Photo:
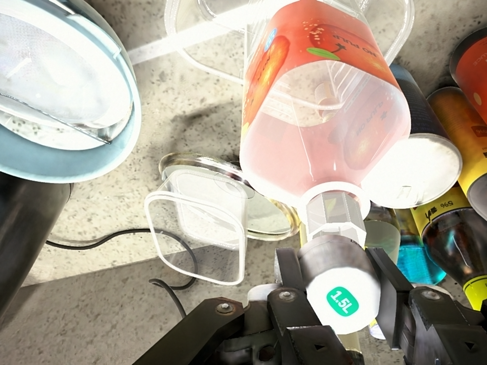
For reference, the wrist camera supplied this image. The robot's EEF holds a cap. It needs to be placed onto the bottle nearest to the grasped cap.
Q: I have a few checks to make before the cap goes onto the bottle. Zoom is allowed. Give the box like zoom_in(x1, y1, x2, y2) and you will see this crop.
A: zoom_in(220, 190, 390, 360)
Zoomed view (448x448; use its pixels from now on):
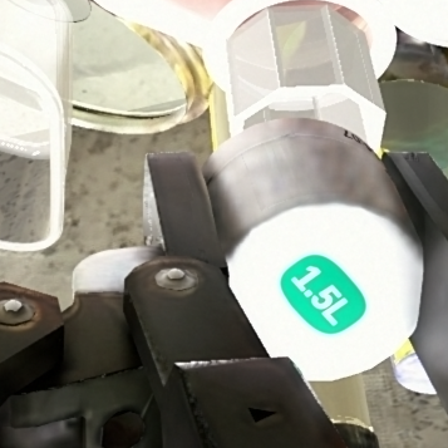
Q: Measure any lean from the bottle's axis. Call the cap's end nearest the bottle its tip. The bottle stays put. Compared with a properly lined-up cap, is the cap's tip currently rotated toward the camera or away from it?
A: The tip is rotated 23.2° away from the camera.
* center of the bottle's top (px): (307, 135)
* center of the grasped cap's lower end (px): (290, 207)
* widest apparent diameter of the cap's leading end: 206 px
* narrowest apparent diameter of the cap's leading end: 176 px
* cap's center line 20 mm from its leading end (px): (319, 284)
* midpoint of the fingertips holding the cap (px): (282, 212)
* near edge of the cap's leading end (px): (269, 118)
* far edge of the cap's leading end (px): (310, 292)
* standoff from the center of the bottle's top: 13.6 mm
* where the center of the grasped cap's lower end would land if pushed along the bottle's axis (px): (279, 138)
